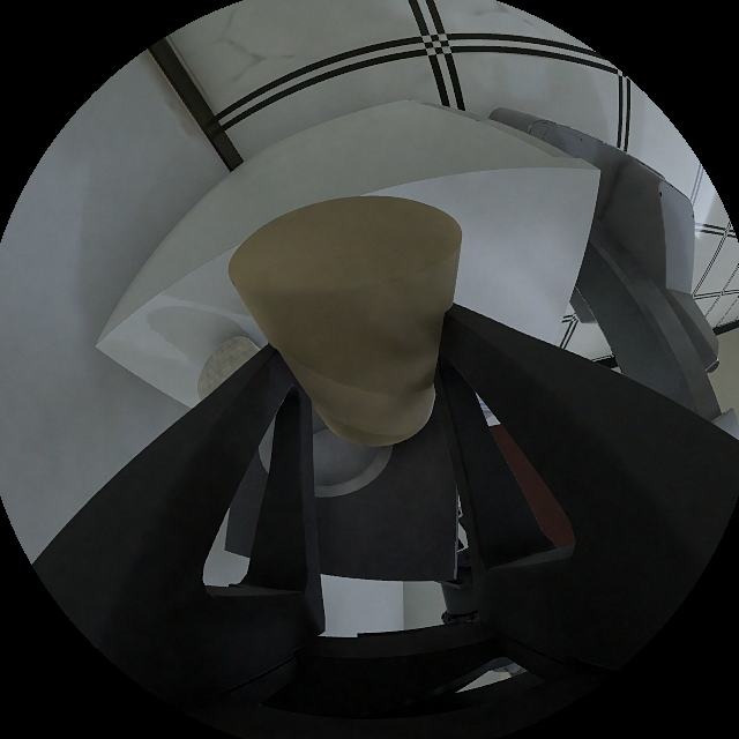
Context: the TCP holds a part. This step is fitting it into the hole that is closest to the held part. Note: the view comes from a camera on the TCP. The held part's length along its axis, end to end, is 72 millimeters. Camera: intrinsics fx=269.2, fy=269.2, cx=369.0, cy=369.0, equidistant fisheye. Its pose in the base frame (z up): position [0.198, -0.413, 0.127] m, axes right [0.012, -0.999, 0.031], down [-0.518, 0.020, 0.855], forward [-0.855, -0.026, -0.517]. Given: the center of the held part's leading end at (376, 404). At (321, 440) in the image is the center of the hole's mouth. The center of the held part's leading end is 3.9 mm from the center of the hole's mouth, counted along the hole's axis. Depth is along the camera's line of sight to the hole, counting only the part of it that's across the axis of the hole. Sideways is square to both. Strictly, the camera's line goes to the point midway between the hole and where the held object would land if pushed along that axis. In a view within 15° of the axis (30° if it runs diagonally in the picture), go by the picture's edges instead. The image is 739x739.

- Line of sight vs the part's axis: 25.4°
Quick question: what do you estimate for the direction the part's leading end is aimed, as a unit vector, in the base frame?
[-0.99, -0.12, 0.03]
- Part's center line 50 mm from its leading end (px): (357, 311)
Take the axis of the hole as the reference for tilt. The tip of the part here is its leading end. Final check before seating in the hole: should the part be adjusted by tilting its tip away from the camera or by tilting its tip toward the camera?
It should be adjusted by tilting its tip 1.9° away from the camera.
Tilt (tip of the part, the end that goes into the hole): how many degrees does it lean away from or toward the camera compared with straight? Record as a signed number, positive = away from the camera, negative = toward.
-1.9°
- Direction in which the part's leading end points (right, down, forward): [0.11, 0.53, 0.84]
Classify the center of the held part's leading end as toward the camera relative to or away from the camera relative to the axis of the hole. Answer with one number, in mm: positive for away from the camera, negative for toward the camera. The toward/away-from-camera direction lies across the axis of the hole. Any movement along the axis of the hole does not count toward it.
+2.4
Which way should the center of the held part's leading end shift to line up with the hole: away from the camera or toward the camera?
Toward
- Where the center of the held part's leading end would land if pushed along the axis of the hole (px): (377, 408)
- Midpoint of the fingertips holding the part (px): (362, 331)
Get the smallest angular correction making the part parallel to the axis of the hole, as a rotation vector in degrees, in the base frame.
[0, -2, -1]
